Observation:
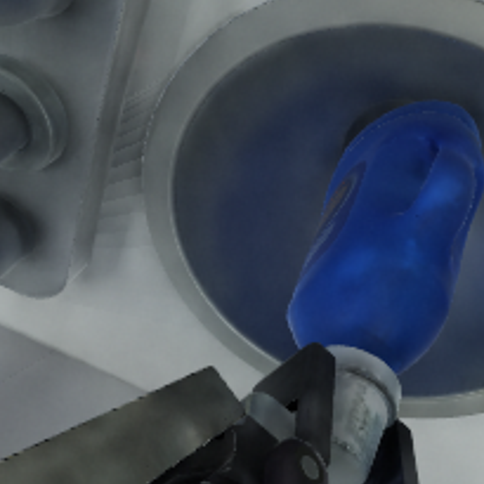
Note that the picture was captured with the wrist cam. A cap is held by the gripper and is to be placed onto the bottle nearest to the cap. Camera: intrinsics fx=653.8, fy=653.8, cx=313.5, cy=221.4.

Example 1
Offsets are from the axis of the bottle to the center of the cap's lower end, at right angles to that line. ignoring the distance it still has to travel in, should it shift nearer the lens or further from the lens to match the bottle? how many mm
further from the lens, 2.9 mm
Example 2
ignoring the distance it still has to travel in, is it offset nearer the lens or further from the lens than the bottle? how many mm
nearer the lens, 2.9 mm
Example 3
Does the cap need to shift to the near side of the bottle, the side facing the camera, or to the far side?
far
